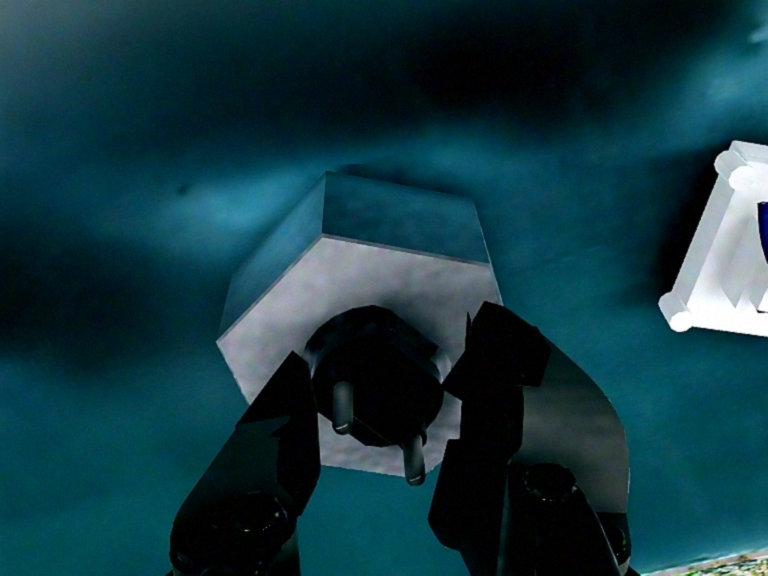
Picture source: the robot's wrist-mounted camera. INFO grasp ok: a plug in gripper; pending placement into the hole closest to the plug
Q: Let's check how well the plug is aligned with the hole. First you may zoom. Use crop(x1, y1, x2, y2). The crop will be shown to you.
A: crop(250, 260, 520, 530)
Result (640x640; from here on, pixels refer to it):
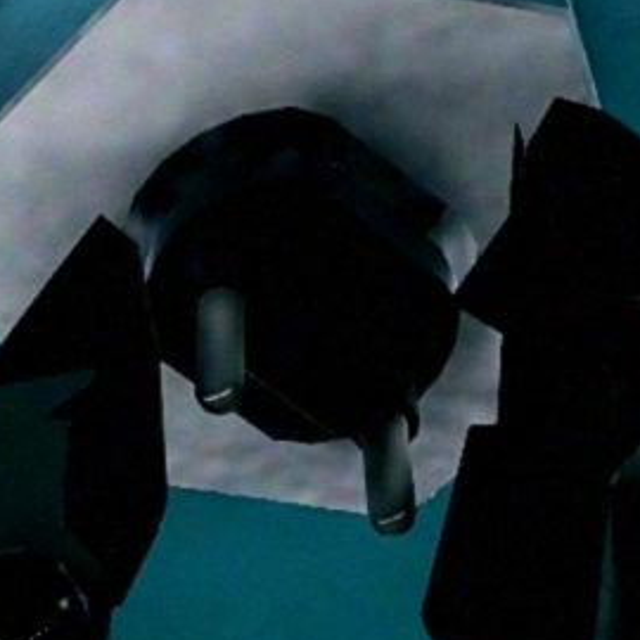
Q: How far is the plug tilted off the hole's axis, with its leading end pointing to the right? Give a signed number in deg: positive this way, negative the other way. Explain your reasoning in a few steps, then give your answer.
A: Leading end at [300, 280]
20 mm back along its center line: [305, 408]
If it were straight, that would be at [304, 423]
The difference has a component of 1.4 px to the right
At about 11.81 px/mm, that's 1.4 / 11.81 = 0.1 mm
Its rear end leans asin(0.1 / 20) = 0° that way
So: 0
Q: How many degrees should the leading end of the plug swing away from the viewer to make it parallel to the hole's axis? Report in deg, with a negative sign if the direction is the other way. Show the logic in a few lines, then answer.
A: If it were straight, the plug would be seen about 37° from end-on
It's seen about 33° from end-on
Its rear end leans 37 - 33 = 4° toward the viewer, so its leading end points away from the viewer
So: -4
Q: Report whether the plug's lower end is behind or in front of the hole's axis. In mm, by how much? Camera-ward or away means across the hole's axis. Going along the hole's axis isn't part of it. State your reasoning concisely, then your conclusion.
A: Leading end at [300, 280], hole at [297, 258]
Gap along the axis ≈ 3.3 mm
Pushed straight in, it lands at [299, 259]
Its miss has a component of 0.4 px away from the viewer
Scale that way ≈ 8.52 px/mm
Offset = 0.4 / 8.52 = 0.0 mm
So: 0.0 mm
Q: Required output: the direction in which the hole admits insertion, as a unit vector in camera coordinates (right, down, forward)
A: [-0.03, -0.52, 0.86]
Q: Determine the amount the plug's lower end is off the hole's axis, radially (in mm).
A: 0.2
